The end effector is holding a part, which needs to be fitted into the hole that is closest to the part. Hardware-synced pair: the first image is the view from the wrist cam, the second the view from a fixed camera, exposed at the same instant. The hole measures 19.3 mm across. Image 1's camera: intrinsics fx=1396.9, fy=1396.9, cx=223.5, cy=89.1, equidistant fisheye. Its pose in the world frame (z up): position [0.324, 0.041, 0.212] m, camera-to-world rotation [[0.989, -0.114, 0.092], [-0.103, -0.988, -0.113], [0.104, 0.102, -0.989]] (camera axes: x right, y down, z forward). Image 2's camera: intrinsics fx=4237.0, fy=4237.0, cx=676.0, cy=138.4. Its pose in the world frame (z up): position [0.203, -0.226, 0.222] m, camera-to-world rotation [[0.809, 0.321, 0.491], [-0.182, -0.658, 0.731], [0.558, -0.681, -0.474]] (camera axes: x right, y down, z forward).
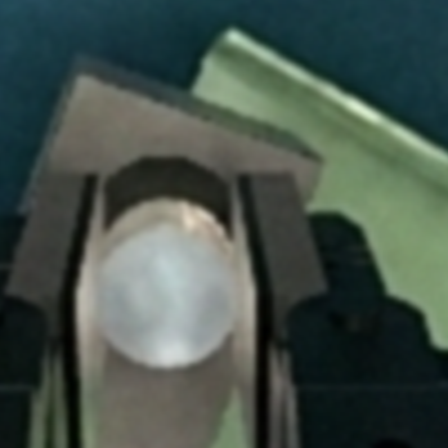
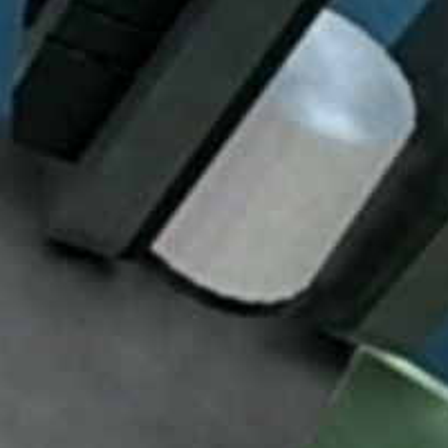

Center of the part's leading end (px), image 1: (165, 264)
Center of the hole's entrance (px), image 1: (163, 236)
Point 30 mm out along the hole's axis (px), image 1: (182, 299)
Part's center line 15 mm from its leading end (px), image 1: (165, 296)
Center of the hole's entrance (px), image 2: (202, 219)
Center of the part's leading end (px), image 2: (217, 225)
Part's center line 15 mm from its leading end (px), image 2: (313, 80)
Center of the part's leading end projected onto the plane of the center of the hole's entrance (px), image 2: (203, 244)
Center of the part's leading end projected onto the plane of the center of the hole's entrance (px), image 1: (164, 260)
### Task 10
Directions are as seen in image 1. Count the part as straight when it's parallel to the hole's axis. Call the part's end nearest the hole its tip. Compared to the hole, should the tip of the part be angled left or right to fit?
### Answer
Left.
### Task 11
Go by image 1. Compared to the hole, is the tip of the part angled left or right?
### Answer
Right.
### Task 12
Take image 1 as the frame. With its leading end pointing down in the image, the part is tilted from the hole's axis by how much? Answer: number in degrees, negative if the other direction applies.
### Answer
0
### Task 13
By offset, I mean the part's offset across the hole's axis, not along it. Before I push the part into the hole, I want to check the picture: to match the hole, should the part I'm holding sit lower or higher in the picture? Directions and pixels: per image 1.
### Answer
higher
